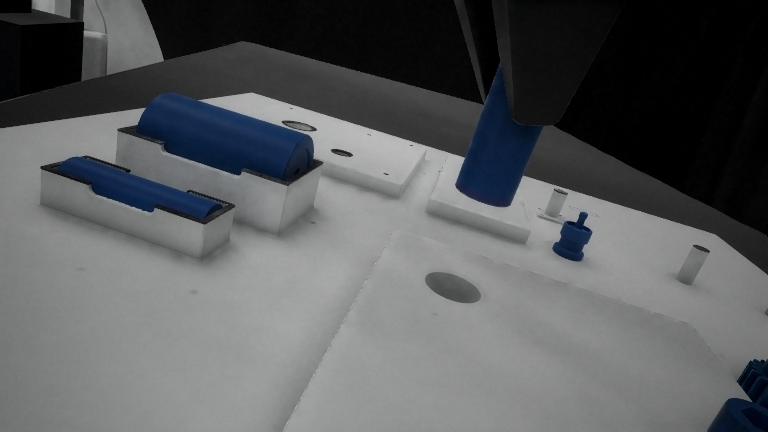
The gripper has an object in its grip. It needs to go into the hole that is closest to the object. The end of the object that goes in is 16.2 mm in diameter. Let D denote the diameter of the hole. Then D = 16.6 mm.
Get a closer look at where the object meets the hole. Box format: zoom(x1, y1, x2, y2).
zoom(340, 50, 650, 360)
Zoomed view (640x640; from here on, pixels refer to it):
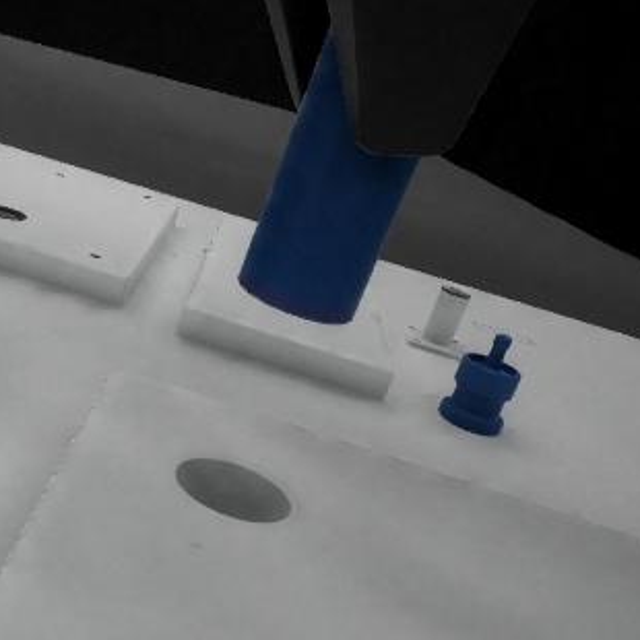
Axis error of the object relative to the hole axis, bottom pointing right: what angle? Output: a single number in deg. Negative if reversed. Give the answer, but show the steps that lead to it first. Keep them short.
Bottom at (293, 301)
20 mm back along its center line: (350, 157)
If it were straight, that would be at (345, 156)
The difference has a component of 5.5 px right
At about 8.03 px/mm, that's 5.5 / 8.03 = 0.7 mm
Its back end leans asin(0.7 / 20) = 2° that way, so its bottom points left
Final answer: -2
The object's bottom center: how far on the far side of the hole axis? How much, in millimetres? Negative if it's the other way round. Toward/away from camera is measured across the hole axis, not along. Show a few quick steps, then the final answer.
Bottom at (293, 301), hole at (233, 488)
Gap along the axis ≈ 28.2 mm
Pushed straight in, it lands at (228, 482)
Its miss has a component of 4.3 px away from the camera
Scale that way ≈ 3.01 px/mm
Offset = 4.3 / 3.01 = 1.4 mm
Final answer: +1.4
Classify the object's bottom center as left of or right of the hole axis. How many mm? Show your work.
Bottom at (293, 301), hole at (233, 488)
Gap along the axis ≈ 28.2 mm
Pushed straight in, it lands at (228, 482)
Its miss has a component of 6.7 px left
Scale that way ≈ 7.15 px/mm
Offset = 6.7 / 7.15 = 0.9 mm
Final answer: 0.9 mm left
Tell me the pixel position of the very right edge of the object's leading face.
(351, 323)
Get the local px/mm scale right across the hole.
7.2
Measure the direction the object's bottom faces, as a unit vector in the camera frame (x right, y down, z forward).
[-0.30, 0.90, 0.33]
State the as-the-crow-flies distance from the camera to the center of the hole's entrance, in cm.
14.6 cm
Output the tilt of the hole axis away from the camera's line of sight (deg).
65
